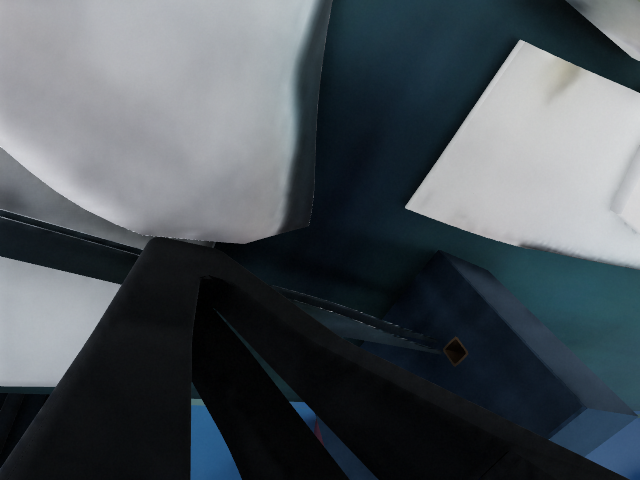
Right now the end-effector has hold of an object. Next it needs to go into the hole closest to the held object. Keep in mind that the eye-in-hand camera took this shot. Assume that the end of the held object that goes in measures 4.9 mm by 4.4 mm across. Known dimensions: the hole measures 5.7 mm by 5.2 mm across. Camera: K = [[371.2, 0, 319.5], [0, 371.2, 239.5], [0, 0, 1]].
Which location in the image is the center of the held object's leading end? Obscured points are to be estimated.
[438, 346]
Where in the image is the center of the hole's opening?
[455, 351]
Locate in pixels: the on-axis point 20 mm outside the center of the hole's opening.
[407, 340]
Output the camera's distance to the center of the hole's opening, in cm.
12.1 cm
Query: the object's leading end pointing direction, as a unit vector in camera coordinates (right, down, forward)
[0.82, 0.31, 0.48]
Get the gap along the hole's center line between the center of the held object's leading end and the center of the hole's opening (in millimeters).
2.1
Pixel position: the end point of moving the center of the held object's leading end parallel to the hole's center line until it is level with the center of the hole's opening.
[443, 347]
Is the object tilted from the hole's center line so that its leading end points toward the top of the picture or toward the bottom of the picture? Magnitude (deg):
1° down
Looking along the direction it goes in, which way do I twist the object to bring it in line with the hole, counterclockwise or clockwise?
Twist it 14° counterclockwise.
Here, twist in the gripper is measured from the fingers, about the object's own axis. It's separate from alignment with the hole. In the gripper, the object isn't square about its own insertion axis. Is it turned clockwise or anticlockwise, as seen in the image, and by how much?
clockwise, 18°
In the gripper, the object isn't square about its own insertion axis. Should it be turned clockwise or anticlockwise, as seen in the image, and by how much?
anticlockwise, 18°
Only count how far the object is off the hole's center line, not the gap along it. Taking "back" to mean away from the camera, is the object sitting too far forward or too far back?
too far back
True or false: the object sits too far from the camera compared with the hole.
True
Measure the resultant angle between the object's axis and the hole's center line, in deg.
1
